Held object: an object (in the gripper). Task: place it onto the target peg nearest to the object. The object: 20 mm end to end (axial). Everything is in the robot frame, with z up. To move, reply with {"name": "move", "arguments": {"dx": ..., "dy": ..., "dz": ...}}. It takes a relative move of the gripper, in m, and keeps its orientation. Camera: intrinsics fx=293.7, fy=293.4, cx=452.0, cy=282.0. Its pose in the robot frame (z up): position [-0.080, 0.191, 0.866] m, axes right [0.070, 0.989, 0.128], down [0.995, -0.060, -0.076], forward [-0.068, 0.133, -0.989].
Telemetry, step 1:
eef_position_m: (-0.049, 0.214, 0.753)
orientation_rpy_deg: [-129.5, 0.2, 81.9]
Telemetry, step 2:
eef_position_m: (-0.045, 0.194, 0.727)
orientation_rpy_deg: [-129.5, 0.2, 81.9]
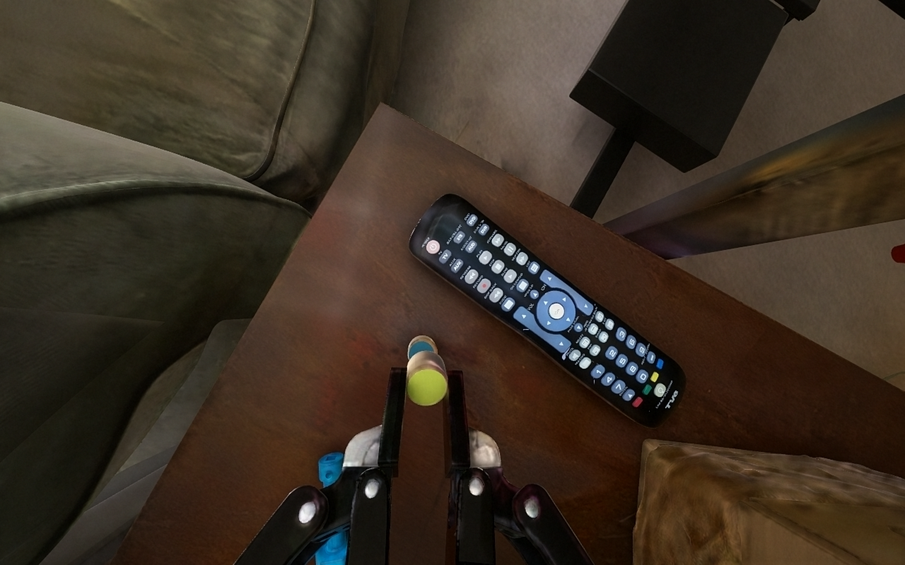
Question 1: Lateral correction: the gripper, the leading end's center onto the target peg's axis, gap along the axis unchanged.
{"name": "move", "arguments": {"dx": -0.002, "dy": 0.000, "dz": 0.000}}

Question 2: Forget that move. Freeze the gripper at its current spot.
{"name": "move", "arguments": {"dx": 0.000, "dy": 0.000, "dz": 0.000}}

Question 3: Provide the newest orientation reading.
[-129.5, 0.2, 81.9]
